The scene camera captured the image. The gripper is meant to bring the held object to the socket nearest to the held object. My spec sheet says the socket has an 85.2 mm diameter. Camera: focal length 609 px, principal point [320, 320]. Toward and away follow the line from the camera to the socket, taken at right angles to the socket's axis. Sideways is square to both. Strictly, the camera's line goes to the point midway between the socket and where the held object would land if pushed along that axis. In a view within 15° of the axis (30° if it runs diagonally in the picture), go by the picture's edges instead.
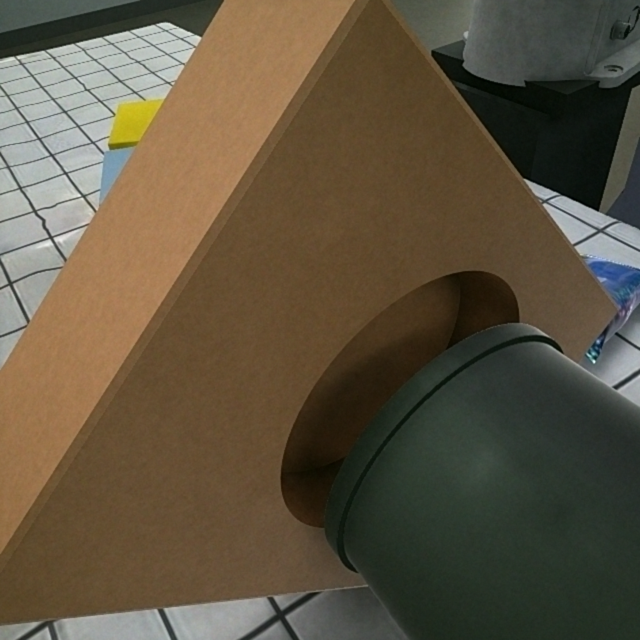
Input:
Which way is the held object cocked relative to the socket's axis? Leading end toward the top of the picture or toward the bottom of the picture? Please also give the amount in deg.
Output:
Up, 1 degree
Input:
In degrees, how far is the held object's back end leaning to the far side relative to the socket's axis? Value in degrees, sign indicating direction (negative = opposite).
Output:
0
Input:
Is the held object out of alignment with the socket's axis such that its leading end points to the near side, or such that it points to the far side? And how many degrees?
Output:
0 degrees
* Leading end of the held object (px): [445, 448]
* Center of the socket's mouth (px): [411, 409]
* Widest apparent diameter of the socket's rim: 316 px
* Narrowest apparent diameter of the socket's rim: 153 px
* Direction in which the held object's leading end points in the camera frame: [-0.56, -0.52, 0.64]
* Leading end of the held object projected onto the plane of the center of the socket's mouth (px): [421, 427]
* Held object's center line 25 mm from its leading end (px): [513, 513]
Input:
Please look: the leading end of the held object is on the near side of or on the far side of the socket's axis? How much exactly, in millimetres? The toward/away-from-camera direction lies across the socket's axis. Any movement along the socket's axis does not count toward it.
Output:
Far side, 12.1 mm
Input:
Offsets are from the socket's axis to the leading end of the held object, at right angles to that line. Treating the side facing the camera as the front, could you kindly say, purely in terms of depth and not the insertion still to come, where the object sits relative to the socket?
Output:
Behind it
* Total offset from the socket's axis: 12.2 mm
